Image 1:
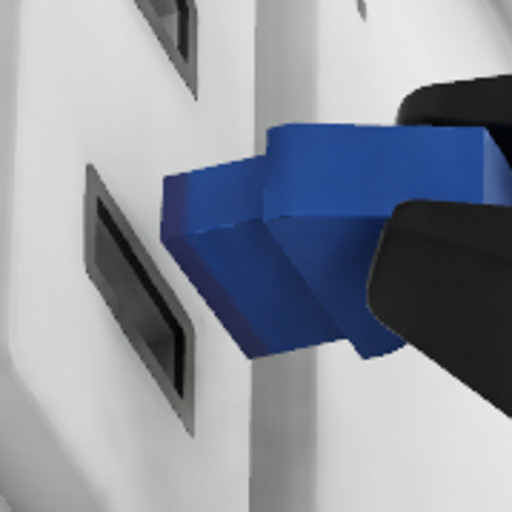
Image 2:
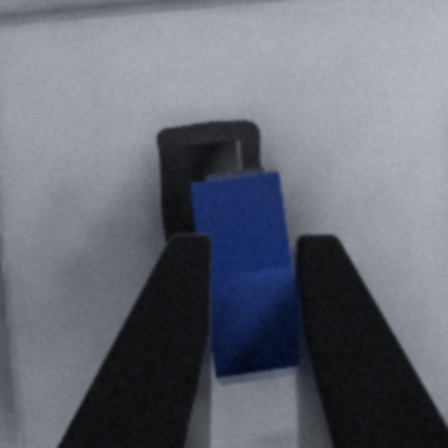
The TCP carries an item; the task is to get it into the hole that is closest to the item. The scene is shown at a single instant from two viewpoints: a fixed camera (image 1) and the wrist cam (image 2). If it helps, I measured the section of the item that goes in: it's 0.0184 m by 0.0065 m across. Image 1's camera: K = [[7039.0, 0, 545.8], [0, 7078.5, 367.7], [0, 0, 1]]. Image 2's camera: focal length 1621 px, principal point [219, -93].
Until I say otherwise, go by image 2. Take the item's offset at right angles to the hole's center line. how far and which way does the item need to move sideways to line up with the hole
2.8 mm left
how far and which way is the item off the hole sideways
2.8 mm right
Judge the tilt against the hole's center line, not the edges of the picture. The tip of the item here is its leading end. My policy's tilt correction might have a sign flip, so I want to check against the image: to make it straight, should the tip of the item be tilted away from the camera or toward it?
The tip should be tilted toward the camera.
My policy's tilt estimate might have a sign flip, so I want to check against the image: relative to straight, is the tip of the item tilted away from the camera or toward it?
The tip is tilted away from the camera.
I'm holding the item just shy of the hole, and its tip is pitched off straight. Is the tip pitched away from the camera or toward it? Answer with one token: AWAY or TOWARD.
AWAY
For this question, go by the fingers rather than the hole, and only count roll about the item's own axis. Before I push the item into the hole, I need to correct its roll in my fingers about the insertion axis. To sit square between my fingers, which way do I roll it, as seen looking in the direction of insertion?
Clockwise
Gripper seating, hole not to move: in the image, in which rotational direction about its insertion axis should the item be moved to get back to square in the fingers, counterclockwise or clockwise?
Clockwise
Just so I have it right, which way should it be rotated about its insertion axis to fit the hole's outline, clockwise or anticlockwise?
Clockwise
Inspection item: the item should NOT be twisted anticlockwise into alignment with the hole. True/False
True
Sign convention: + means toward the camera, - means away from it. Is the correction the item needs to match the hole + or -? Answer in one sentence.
The correction is +.
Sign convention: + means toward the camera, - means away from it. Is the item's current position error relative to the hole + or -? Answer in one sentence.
The error is -.
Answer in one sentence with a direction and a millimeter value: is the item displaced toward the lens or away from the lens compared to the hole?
It is displaced 2.4 mm away from the lens.
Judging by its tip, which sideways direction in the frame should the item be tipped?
Left
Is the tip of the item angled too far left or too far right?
Too far right
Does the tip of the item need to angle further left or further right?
Further left
